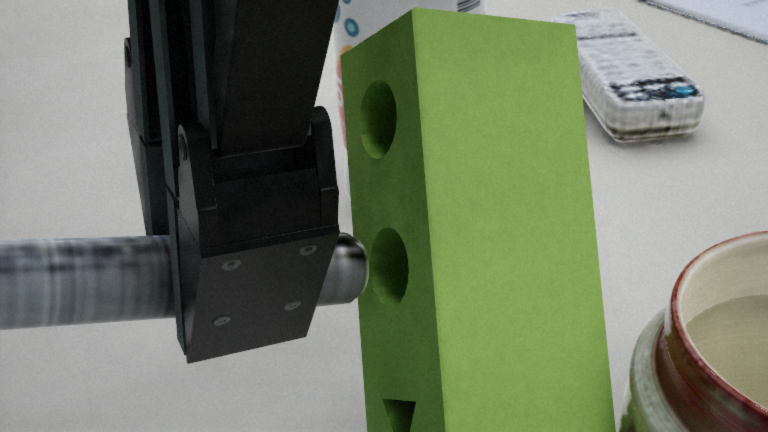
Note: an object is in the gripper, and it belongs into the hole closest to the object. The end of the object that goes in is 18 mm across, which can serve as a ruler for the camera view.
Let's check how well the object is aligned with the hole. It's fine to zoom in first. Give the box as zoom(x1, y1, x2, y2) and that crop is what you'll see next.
zoom(130, 42, 520, 432)
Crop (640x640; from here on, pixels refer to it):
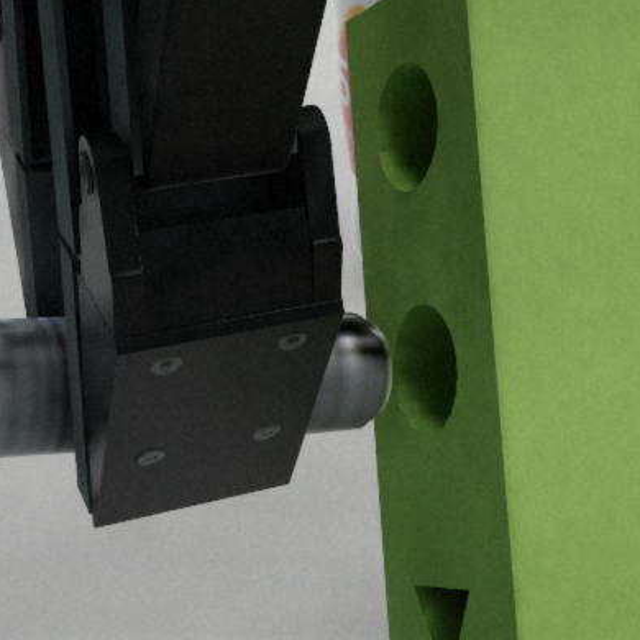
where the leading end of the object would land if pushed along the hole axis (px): (413, 367)
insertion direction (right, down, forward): [0.88, -0.01, 0.48]
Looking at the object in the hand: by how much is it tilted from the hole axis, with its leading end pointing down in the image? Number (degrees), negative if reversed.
0
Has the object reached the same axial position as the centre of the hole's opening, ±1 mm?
no
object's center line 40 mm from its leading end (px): (99, 383)
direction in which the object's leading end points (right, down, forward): [0.87, -0.02, 0.49]
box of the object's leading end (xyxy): [347, 318, 395, 421]
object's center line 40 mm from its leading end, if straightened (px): (98, 382)
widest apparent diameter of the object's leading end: 104 px
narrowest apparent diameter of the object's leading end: 47 px
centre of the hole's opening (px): (424, 369)
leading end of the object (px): (370, 369)
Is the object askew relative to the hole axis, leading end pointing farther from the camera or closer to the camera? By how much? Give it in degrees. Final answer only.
farther, 1 degree
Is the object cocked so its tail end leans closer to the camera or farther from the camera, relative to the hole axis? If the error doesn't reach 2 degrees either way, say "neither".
neither
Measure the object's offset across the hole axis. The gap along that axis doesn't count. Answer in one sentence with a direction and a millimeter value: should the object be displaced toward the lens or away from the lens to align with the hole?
It should be displaced 3.1 mm toward the lens.
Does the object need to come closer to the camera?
Yes.
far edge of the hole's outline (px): (393, 371)
